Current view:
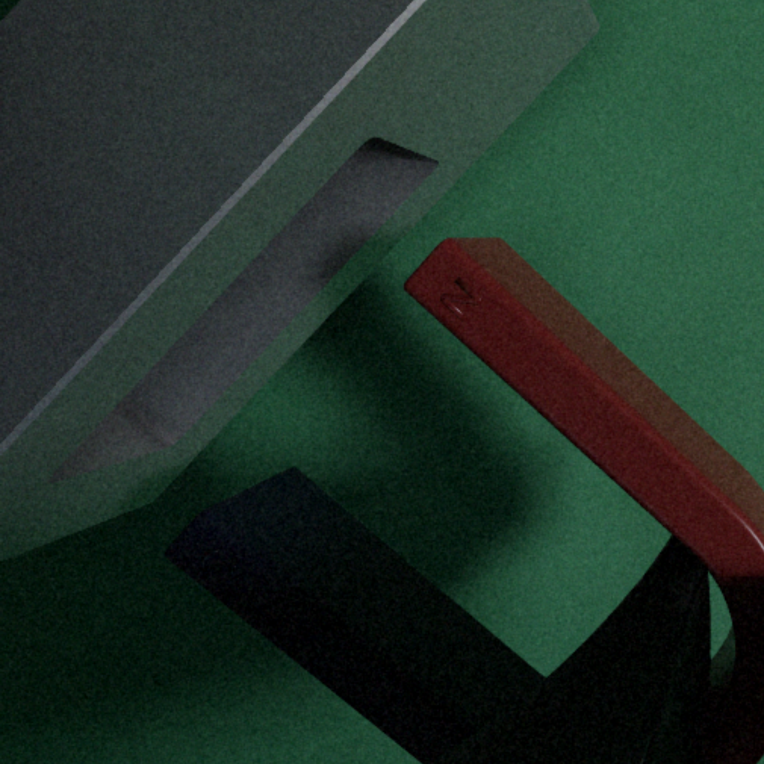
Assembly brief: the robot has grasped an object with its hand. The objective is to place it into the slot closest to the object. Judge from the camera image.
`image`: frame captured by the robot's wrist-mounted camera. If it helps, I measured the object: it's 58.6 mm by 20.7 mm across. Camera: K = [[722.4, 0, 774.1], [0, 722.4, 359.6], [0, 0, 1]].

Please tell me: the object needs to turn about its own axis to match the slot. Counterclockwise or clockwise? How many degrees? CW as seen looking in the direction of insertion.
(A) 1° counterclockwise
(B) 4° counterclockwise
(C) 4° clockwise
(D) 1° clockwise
C

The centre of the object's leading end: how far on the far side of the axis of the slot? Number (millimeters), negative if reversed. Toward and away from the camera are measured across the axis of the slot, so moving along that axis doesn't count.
+4.0

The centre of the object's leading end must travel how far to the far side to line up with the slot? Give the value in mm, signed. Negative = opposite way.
-4.0

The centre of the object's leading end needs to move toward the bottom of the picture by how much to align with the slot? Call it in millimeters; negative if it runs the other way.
-0.6

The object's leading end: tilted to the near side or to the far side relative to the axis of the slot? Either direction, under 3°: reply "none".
none
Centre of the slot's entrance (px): (260, 308)
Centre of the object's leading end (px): (339, 383)
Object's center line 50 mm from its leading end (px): (599, 612)
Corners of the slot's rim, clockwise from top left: (370, 134), (441, 162), (173, 446), (40, 487)
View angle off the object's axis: 77°
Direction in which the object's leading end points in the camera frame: [-0.71, -0.69, -0.13]
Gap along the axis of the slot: 13.1 mm
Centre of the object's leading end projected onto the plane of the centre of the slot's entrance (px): (265, 319)
